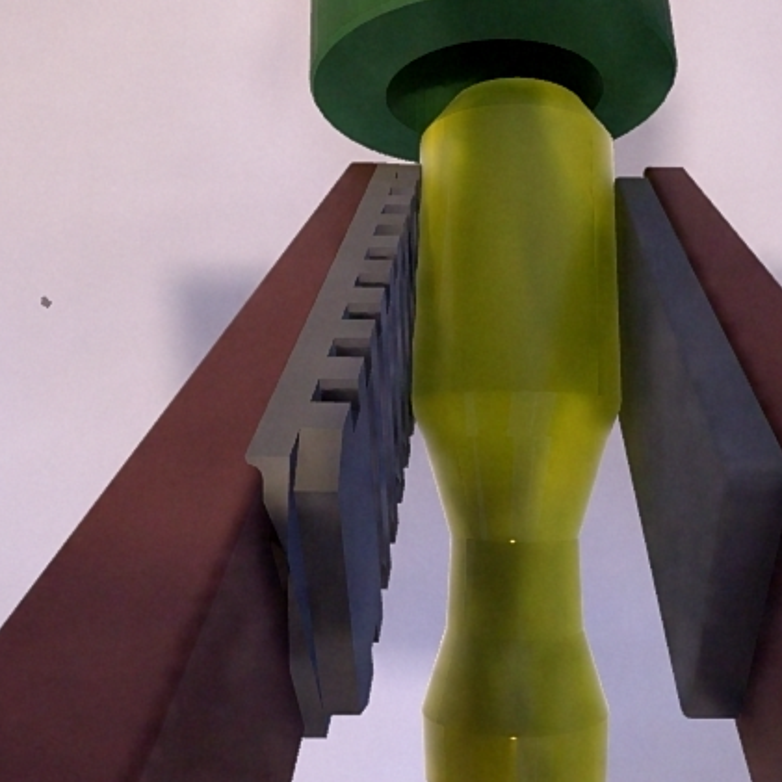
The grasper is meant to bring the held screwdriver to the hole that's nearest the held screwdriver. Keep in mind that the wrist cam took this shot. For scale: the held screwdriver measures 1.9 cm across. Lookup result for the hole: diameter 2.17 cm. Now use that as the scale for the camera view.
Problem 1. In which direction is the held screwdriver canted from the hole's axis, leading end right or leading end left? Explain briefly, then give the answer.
Leading end at [516, 109]
50 mm back along its center line: [517, 668]
If it were straight, that would be at [554, 665]
The difference has a component of 37.0 px left
At about 12.39 px/mm, that's 37.0 / 12.39 = 3.0 mm
Its rear end leans asin(3.0 / 50) = 3° that way, so its leading end points right
Answer: right

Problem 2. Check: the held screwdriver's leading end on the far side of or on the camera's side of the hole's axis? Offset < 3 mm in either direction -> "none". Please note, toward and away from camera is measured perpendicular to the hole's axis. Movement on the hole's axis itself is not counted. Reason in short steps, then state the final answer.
Leading end at [516, 109], hole at [495, 98]
Gap along the axis ≈ 1.2 mm
Pushed straight in, it lands at [515, 98]
Its miss has a component of 1.2 px away from the camera
Scale that way ≈ 4.76 px/mm
Offset = 1.2 / 4.76 = 0.3 mm
Answer: none
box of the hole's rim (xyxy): [386, 39, 603, 144]
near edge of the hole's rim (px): [489, 38]
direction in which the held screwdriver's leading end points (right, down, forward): [0.00, -0.95, 0.30]
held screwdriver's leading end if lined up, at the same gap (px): [495, 109]
